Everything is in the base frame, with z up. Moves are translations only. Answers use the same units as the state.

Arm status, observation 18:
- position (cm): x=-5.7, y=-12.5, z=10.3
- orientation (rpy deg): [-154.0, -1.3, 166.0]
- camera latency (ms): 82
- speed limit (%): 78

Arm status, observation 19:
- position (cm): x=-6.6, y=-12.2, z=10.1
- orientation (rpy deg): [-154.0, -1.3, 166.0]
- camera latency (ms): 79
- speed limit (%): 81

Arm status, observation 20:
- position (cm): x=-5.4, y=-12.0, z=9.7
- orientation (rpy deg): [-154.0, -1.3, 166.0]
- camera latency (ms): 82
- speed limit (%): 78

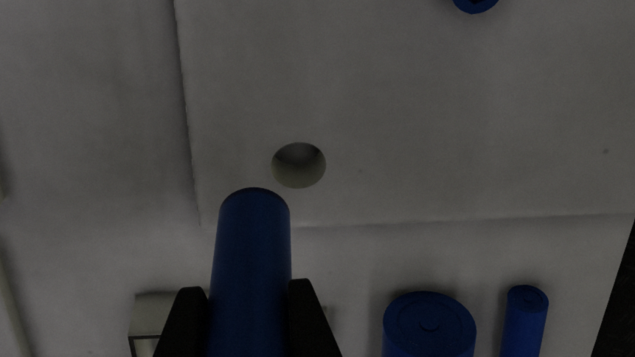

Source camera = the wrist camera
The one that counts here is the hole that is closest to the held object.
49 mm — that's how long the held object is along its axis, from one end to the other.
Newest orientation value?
[-154.0, -1.3, 166.0]
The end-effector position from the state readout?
x=-5.4, y=-12.0, z=9.7
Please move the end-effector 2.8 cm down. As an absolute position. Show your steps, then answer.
Now at x=-5.4, y=-12.0, z=9.7
Move by x=0.0, y=0.0, z=-2.8
x: -5.4 + 0.0 = -5.4
y: -12.0 + 0.0 = -12.0
z: 9.7 - 2.8 = 6.9
So: x=-5.4, y=-12.0, z=6.9
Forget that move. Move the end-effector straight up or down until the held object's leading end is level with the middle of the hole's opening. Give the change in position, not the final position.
x=0.0, y=0.0, z=-5.0
